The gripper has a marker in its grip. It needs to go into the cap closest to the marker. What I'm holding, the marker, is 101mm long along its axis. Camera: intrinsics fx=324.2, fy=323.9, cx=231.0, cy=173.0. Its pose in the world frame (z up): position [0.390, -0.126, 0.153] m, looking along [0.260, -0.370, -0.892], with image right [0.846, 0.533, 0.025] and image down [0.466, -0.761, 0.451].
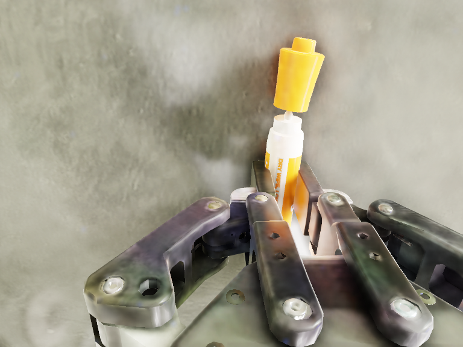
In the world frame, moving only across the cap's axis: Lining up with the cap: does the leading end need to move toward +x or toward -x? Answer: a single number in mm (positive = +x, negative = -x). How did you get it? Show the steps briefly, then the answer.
Move to the right ≈ 0.2 mm, along [0.88, 0.40, 0.24]
Move away from the viewer ≈ 0.4 mm, along [0.22, 0.10, -0.97]
x: 0.2 × 0.88 + 0.4 × 0.22 = 0.3 mm
=> 0.3
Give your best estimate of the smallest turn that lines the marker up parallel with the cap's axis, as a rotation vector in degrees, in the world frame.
[-1, 0, -5]
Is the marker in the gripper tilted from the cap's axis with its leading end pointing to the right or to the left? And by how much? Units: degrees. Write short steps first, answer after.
Leading end at (289, 110)
30 mm back along its center line: (281, 169)
If it were straight, that would be at (276, 169)
The difference has a component of 5.4 px to the right
At about 2.04 px/mm, that's 5.4 / 2.04 = 2.6 mm
Its tail end leans asin(2.6 / 30) = 5° that way, so its leading end points to the left
=> 5° left
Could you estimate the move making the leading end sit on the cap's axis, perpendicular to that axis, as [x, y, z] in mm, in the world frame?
[0.2, 0.1, -0.3]
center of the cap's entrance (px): (290, 107)
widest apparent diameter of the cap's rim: 31 px
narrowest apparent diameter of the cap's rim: 7 px
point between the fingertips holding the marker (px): (277, 177)
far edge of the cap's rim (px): (291, 103)
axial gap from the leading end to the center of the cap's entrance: 1.6 mm
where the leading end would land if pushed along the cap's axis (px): (289, 107)
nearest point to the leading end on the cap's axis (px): (289, 110)
